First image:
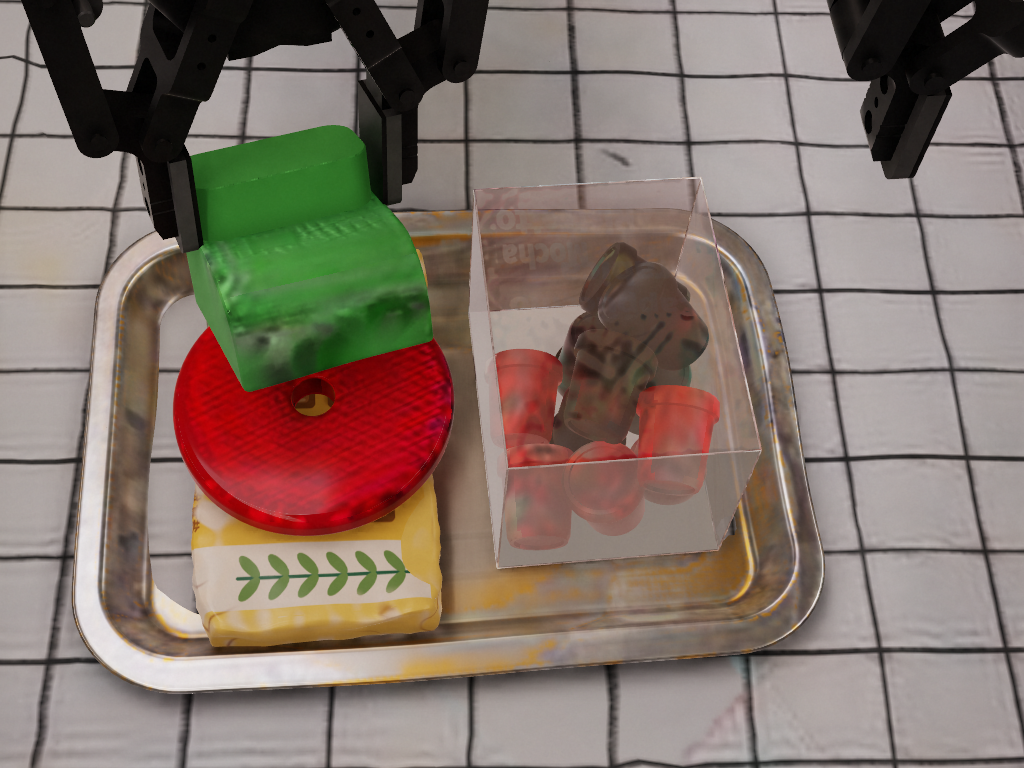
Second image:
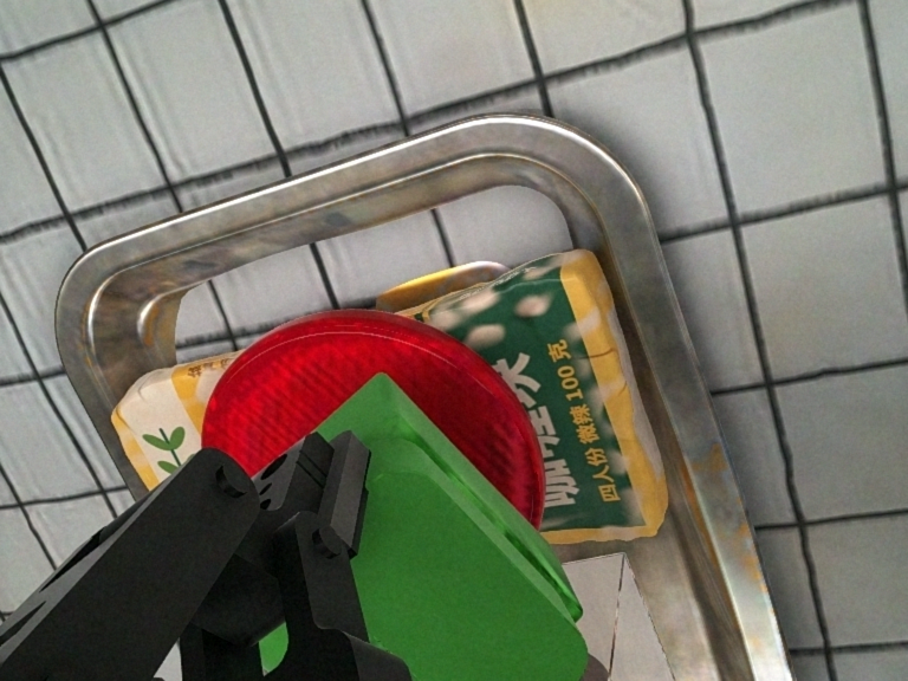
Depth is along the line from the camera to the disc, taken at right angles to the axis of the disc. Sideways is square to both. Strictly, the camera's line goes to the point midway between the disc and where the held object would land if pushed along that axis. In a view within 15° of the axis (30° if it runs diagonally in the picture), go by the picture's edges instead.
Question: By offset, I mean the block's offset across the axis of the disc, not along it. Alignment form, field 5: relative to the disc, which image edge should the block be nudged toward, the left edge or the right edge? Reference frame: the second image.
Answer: Left edge
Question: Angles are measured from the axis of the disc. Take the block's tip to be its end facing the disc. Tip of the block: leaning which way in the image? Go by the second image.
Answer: Left
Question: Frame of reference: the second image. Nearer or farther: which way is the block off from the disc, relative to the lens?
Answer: Nearer
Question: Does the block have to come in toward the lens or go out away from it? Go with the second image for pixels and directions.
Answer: out
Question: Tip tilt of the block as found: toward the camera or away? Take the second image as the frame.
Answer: As found, the tip is tilted 22° away from the camera.
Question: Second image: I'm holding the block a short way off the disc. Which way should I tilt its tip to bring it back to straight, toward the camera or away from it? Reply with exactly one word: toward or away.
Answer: toward
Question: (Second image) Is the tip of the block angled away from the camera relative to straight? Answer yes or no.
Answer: yes
